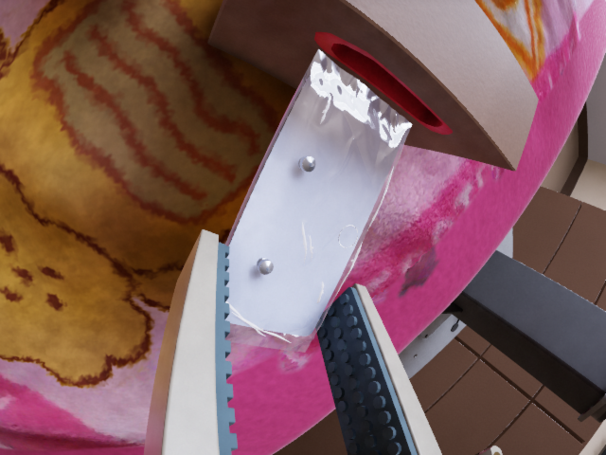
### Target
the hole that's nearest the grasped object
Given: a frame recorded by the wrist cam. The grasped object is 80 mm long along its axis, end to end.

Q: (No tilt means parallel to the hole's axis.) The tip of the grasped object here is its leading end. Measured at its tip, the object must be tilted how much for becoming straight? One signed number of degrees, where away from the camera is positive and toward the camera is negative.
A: -6°
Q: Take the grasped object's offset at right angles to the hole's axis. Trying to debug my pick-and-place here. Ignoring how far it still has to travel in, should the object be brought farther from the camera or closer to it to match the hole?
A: Closer
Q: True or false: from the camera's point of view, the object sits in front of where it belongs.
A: False
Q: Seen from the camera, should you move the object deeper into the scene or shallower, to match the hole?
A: Shallower
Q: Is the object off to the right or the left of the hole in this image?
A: The left
